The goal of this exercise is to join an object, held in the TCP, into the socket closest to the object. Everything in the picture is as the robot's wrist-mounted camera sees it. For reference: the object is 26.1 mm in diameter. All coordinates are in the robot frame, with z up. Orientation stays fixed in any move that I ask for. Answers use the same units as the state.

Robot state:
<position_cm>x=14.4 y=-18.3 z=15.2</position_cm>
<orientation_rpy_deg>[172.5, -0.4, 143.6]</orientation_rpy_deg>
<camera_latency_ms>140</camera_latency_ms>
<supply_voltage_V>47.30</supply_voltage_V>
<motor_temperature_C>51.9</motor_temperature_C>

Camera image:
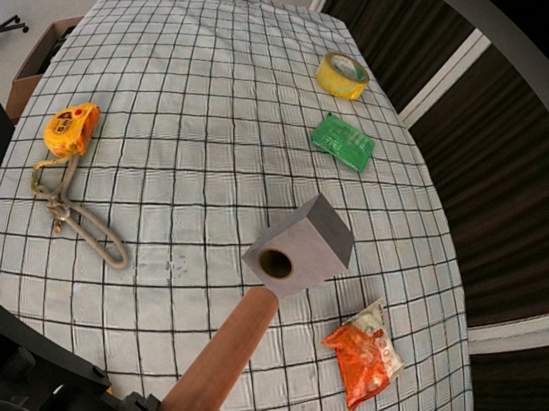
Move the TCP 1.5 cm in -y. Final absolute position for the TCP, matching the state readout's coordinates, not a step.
x=14.4 y=-19.8 z=15.2
